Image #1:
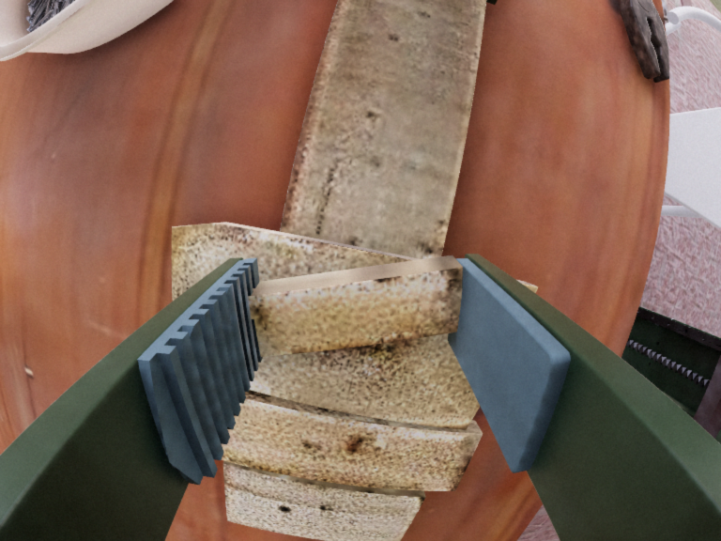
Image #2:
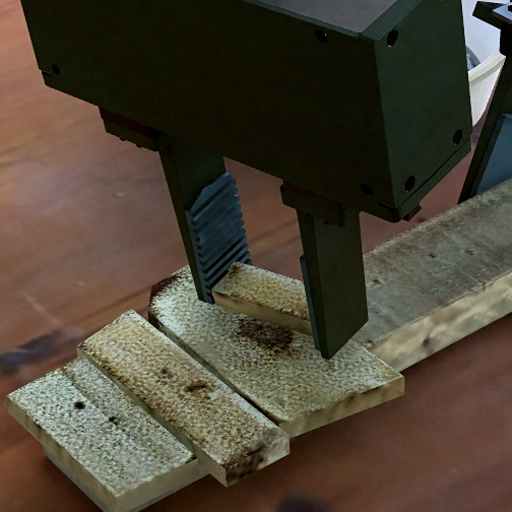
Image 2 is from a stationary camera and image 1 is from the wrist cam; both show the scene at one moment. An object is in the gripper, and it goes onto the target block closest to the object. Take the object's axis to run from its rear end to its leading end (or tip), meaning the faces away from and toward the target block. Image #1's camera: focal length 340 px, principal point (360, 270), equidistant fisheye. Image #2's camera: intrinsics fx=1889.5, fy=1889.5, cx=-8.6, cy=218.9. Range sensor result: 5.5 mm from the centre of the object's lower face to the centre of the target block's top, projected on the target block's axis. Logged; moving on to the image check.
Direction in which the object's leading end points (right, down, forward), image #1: [-0.03, -0.35, 0.93]
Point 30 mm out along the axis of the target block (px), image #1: (336, 387)
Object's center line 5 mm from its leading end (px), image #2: (280, 299)

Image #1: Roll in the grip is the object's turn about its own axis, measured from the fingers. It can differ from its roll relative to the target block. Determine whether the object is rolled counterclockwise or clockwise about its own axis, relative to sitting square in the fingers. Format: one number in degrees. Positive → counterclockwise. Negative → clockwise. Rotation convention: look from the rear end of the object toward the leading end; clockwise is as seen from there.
7
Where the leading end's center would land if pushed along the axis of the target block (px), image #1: (354, 294)
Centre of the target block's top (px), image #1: (341, 333)
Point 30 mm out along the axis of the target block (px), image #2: (253, 266)
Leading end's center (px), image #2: (283, 308)

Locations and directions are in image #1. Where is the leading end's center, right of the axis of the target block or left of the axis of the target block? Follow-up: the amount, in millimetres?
3.3 mm right

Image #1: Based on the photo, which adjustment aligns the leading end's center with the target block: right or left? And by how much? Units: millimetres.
3.3 mm left
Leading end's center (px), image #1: (354, 299)
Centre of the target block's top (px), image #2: (256, 331)
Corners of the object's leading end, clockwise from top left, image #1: (251, 282), (451, 254), (453, 314), (267, 338)

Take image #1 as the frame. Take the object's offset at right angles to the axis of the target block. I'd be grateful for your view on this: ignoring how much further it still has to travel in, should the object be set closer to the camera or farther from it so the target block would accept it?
farther

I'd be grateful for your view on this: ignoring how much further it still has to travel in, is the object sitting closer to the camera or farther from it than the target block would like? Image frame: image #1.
closer

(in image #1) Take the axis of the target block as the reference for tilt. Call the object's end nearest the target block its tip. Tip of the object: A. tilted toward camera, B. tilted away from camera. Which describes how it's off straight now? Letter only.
A
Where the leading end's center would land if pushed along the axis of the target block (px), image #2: (283, 320)
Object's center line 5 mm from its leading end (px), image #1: (355, 308)

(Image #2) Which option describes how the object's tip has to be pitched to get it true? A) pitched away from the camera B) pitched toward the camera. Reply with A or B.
B

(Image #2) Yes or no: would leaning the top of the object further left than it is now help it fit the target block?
no
